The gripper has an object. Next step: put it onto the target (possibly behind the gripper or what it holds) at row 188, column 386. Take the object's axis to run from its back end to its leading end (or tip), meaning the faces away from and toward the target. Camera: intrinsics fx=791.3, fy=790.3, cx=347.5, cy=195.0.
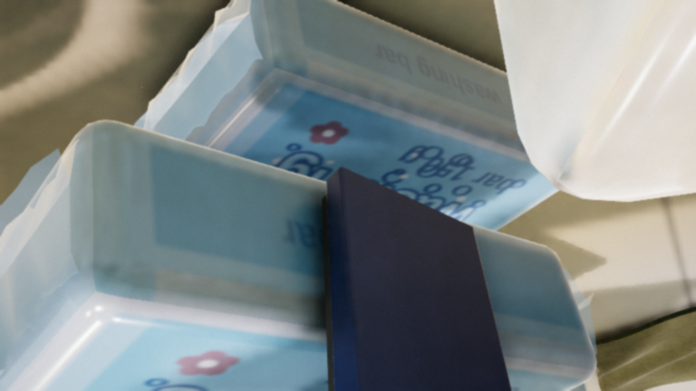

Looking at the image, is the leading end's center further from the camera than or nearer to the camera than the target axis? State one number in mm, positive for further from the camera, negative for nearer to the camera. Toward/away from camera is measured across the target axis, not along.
-32.7

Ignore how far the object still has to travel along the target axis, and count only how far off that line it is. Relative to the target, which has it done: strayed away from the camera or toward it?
toward

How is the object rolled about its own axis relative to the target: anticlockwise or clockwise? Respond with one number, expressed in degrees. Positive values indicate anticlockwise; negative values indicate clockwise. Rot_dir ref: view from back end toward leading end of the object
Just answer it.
-0.6

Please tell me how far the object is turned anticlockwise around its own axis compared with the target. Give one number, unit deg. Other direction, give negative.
-0.6

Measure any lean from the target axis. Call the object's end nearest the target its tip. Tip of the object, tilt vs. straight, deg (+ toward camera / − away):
-3.5°

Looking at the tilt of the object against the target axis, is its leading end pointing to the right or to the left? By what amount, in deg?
0.6 degrees left

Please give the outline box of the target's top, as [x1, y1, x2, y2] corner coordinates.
[157, 73, 585, 260]

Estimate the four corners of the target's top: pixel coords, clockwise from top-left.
(275,73), (585,177), (455,260), (157,201)

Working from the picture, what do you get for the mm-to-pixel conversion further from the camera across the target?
2.1

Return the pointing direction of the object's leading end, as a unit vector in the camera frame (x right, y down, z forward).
[-0.18, -0.82, 0.55]

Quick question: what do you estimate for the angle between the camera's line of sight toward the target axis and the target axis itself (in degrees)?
60.4

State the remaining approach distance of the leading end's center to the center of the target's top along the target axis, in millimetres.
29.4 mm

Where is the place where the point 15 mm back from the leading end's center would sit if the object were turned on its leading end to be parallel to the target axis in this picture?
(301,337)

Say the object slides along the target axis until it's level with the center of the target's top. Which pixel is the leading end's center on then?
(269,129)

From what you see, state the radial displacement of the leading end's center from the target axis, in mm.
39.6
